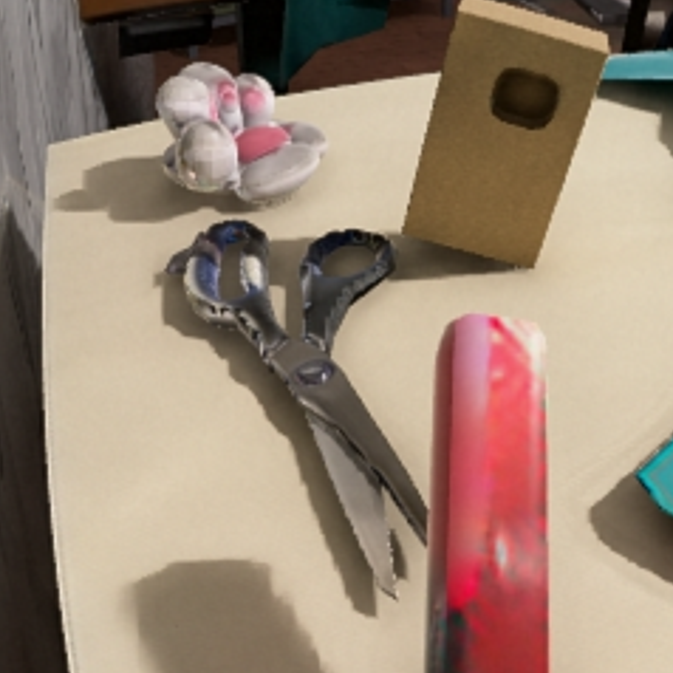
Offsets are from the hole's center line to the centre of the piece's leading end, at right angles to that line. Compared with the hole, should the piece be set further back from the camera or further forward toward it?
Further forward
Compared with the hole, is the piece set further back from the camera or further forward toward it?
Further back
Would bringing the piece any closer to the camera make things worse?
No
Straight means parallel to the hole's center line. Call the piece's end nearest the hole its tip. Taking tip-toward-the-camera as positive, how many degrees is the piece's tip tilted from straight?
27 degrees
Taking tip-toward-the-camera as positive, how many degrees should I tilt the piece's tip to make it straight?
-27 degrees
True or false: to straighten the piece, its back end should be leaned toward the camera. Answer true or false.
true
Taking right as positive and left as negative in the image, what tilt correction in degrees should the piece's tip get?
7°
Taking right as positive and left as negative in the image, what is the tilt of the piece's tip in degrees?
-7°
